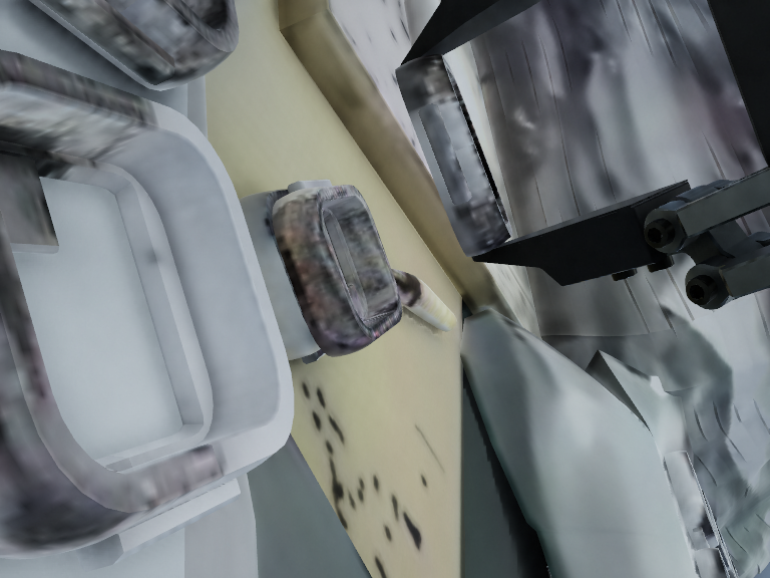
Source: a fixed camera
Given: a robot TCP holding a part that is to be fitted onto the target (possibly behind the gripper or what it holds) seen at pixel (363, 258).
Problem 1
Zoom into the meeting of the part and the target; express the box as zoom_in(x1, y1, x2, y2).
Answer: zoom_in(20, 0, 500, 480)
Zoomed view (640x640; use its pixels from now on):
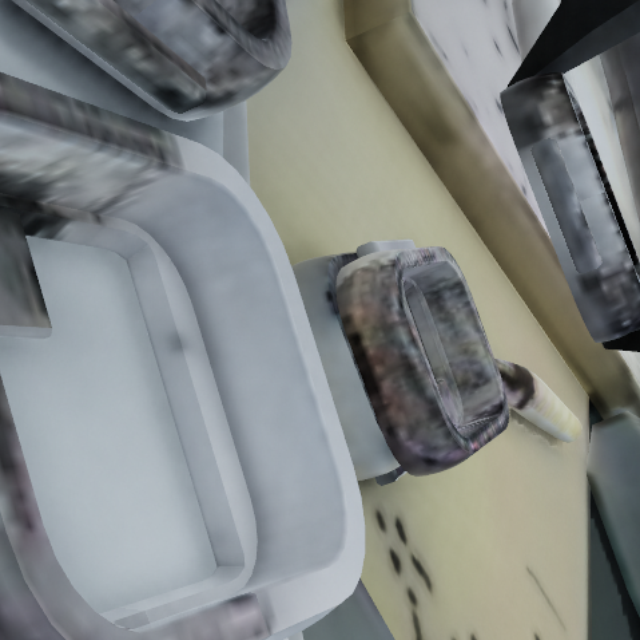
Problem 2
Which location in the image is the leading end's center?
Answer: (554, 219)
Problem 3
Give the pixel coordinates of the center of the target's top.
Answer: (457, 344)
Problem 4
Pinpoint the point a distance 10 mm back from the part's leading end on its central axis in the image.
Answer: (603, 200)
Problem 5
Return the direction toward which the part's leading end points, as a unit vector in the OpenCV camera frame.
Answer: [-0.92, 0.35, 0.19]
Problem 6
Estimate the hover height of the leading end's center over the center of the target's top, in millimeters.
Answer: 27 mm
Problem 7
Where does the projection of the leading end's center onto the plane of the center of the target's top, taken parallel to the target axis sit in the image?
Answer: (430, 267)
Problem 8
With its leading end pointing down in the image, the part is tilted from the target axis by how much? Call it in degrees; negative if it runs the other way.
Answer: 1
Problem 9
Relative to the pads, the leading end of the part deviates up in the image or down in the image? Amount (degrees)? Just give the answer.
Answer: 0°
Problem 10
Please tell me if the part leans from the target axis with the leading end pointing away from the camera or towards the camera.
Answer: towards
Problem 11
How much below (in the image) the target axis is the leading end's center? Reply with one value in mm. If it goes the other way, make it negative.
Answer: -16
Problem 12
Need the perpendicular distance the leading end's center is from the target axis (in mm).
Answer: 16 mm
